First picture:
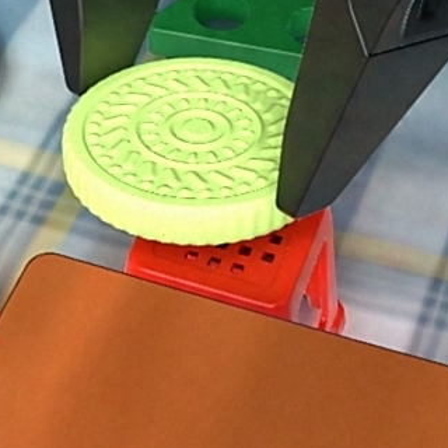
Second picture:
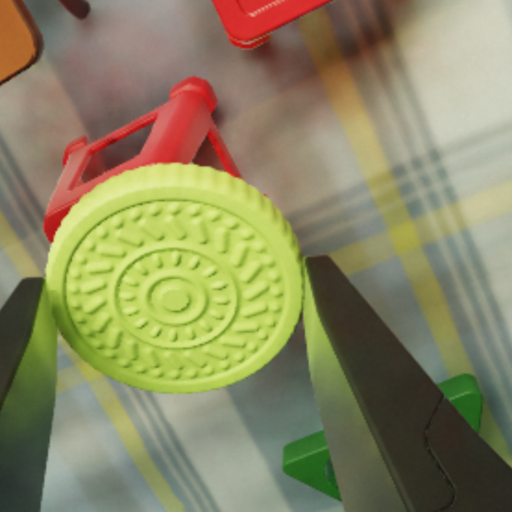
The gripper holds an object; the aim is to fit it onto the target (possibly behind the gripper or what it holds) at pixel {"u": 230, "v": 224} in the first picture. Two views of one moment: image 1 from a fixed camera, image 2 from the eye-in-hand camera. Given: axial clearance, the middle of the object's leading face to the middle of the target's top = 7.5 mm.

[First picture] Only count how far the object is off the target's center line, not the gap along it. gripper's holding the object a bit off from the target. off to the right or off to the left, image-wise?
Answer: to the left

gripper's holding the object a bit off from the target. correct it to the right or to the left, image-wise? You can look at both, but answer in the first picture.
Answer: to the right
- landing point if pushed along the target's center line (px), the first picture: [196, 193]

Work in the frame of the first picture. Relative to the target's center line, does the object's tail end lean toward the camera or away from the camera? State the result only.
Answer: away

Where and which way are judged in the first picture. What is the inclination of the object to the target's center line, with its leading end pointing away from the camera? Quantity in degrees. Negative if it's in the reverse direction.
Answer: -12

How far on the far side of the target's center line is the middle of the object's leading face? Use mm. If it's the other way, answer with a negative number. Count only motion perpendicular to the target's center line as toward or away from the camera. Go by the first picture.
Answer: +6.7

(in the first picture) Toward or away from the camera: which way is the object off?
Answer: Away from the camera
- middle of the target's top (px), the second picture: [133, 253]
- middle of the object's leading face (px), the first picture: [196, 163]
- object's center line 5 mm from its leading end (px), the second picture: [174, 291]
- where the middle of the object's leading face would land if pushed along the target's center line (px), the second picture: [181, 258]
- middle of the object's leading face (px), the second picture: [174, 275]
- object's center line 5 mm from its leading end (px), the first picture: [197, 139]

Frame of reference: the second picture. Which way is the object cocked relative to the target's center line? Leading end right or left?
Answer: left
